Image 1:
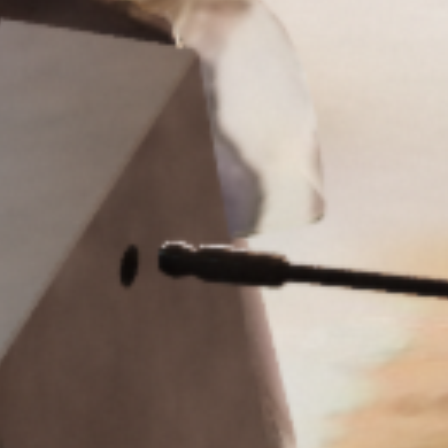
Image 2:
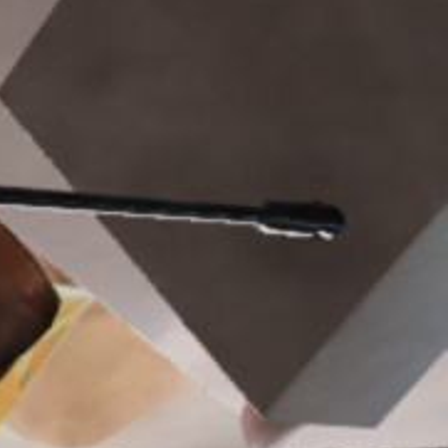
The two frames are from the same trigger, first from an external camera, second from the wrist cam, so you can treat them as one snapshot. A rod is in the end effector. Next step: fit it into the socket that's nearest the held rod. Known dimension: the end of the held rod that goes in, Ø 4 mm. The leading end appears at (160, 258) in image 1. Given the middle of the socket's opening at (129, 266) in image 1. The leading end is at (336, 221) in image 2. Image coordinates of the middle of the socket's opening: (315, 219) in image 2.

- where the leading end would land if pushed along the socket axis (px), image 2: (368, 226)
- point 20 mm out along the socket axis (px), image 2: (208, 201)
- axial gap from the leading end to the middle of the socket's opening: 6.2 mm

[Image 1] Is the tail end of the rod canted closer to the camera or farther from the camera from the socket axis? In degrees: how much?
0°

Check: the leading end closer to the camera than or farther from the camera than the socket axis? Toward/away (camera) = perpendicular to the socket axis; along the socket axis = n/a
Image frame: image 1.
closer
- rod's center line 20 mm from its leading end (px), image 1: (341, 277)

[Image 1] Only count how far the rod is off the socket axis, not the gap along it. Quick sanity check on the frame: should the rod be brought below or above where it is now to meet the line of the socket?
Below

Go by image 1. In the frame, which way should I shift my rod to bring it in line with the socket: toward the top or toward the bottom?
bottom
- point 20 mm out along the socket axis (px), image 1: (304, 297)

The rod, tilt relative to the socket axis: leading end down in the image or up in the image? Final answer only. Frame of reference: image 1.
down

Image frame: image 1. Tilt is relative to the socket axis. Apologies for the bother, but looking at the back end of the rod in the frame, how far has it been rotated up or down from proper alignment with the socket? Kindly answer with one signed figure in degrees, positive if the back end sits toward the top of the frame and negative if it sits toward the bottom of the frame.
+3°
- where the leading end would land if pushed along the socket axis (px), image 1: (105, 248)

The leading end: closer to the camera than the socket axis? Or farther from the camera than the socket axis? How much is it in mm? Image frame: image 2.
closer, 7.2 mm

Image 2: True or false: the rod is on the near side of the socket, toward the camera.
True
